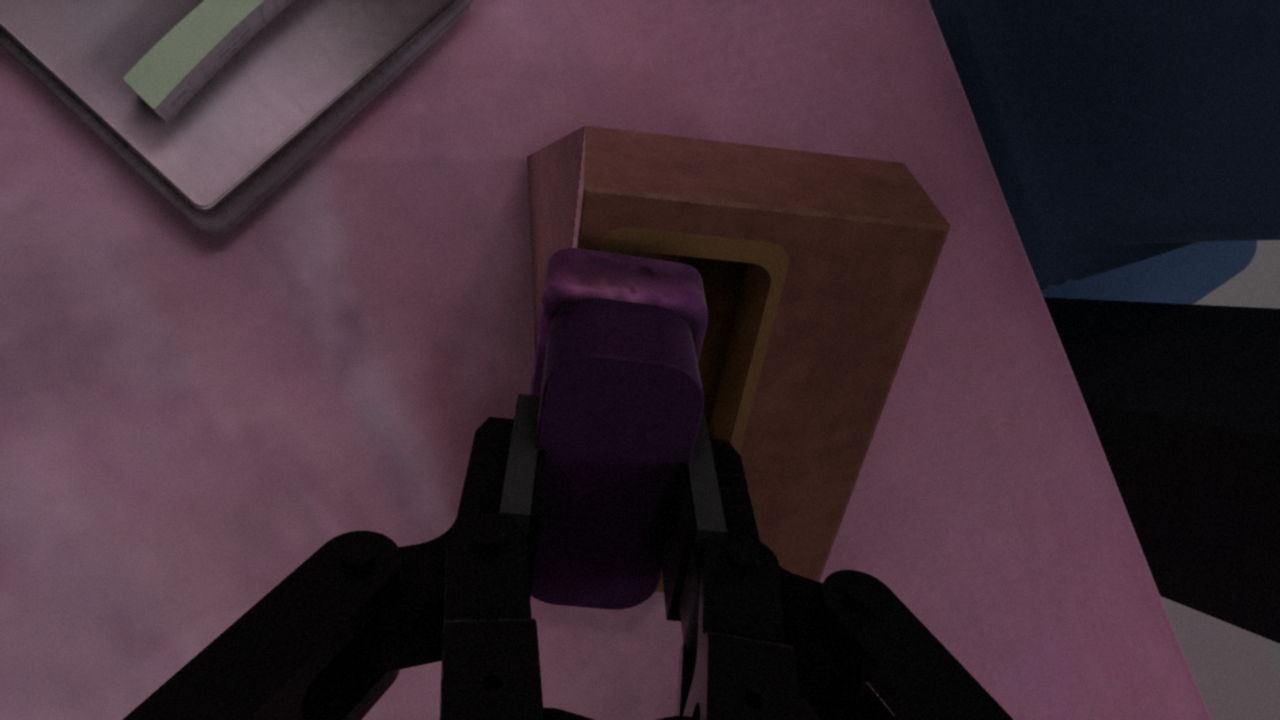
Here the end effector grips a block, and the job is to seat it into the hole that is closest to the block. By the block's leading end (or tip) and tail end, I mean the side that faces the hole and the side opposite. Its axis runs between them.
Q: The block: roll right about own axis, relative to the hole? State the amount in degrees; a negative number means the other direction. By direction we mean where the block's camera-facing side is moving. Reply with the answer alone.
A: 2

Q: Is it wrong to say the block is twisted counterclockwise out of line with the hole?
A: Yes

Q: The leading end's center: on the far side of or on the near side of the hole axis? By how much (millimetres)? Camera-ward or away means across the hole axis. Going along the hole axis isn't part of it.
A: near side, 8 mm

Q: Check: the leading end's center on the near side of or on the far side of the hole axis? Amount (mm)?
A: near side, 8 mm

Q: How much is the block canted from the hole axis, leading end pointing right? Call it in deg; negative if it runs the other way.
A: 0

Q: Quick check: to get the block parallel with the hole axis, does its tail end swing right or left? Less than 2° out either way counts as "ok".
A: ok

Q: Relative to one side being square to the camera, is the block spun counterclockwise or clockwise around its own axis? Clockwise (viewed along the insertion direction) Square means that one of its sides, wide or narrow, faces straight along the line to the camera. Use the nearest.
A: clockwise

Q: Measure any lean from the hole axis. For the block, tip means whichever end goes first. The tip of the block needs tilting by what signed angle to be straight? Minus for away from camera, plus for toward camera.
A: +3°

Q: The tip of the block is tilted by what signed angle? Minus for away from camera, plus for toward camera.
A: -3°

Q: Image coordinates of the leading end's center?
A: (605, 379)

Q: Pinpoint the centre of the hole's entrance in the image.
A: (671, 380)

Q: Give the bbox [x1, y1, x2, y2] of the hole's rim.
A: [582, 248, 775, 488]

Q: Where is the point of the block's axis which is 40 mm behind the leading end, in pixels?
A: (608, 495)

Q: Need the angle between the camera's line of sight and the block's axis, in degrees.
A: 33°

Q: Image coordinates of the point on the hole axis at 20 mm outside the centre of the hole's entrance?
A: (677, 433)

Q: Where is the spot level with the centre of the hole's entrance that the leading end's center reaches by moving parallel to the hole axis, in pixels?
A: (605, 356)

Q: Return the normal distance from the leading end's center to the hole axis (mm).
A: 17 mm
